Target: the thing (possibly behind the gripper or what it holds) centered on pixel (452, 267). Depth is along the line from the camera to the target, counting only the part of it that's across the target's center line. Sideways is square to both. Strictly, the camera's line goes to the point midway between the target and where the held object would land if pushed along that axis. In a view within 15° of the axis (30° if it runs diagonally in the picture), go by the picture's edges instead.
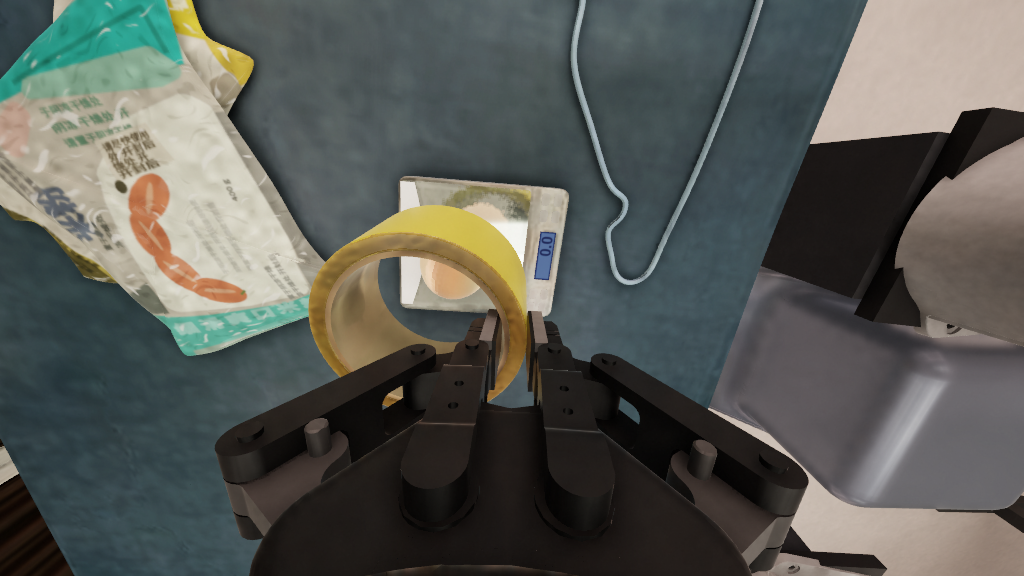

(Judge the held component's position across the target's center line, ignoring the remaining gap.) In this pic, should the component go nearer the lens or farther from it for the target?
Nearer
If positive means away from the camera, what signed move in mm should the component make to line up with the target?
-12.2 mm
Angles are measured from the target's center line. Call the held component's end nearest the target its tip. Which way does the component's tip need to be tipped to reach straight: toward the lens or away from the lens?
Away from the lens, by 7°.
